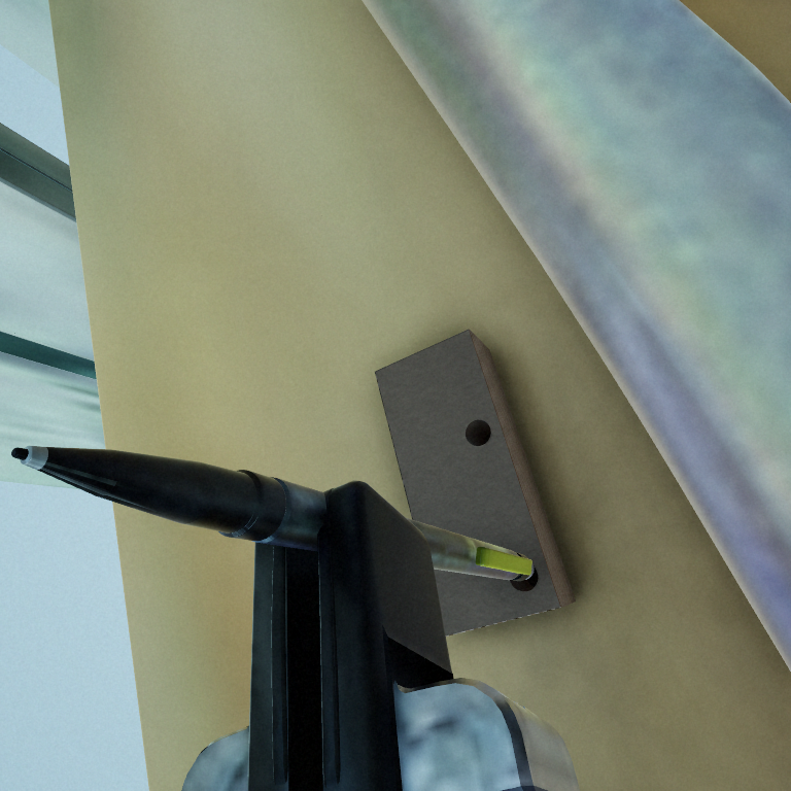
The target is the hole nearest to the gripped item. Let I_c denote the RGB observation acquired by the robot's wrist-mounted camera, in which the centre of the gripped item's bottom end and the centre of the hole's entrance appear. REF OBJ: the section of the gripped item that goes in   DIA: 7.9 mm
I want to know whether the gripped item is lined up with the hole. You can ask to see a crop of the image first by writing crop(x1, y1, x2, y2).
crop(460, 510, 570, 620)
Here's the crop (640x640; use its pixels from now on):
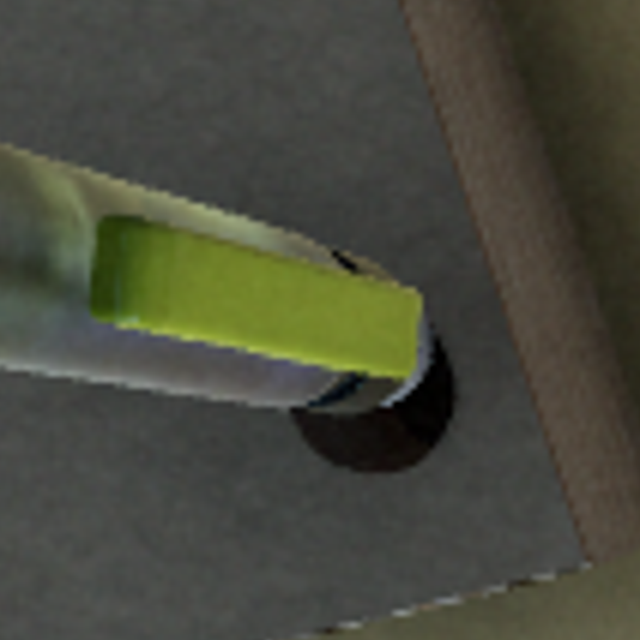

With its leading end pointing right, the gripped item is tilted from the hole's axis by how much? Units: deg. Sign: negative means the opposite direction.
+1

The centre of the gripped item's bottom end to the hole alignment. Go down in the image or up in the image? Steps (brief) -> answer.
Leading end at [371, 340], hole at [368, 384]
Gap along the axis ≈ 8.5 mm
Pushed straight in, it lands at [411, 337]
Its miss has a component of 48.1 px up in the image
Scale that way ≈ 19.91 px/mm
Offset = 48.1 / 19.91 = 2.4 mm
=> down

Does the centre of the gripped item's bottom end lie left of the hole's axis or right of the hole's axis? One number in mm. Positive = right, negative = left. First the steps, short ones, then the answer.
Leading end at [371, 340], hole at [368, 384]
Gap along the axis ≈ 8.5 mm
Pushed straight in, it lands at [411, 337]
Its miss has a component of 46.5 px right
Scale that way ≈ 19.07 px/mm
Offset = 46.5 / 19.07 = 2.4 mm
=> +2.4

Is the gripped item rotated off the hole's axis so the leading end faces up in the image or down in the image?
down

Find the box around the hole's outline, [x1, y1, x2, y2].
[283, 295, 455, 474]

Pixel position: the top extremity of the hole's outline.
[363, 294]

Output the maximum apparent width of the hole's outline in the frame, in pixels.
184 px

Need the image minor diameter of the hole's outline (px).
166 px

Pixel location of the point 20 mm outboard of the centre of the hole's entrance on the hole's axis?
[261, 399]

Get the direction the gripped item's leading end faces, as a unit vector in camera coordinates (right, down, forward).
[0.45, 0.31, 0.84]

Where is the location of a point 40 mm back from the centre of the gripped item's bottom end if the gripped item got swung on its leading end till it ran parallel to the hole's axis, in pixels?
[117, 364]
